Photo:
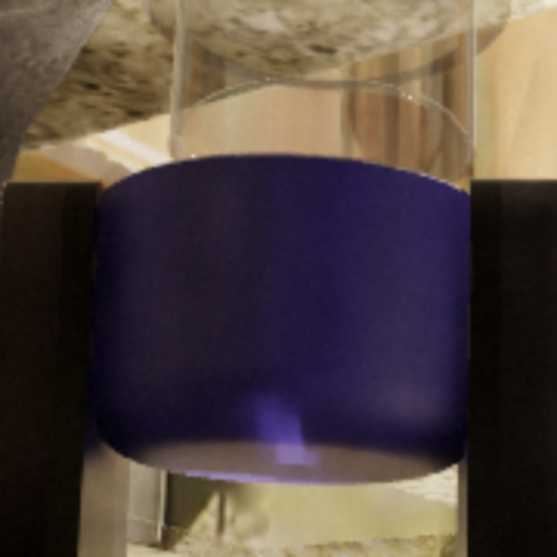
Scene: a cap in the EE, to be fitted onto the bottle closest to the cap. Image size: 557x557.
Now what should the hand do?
Swing the cap's back end 4° toward the camera, pivoting on its leading end. Move the cap 1.9 mm right and 2.5 mm away from the camera. Then push it straight on.
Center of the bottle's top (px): [320, 155]
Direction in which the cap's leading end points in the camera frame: [0.04, -0.97, 0.26]
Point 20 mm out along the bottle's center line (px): [313, 389]
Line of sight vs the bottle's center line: 67°
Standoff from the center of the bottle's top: 6.3 mm
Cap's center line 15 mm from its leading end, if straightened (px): [288, 397]
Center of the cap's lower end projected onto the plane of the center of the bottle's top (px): [297, 142]
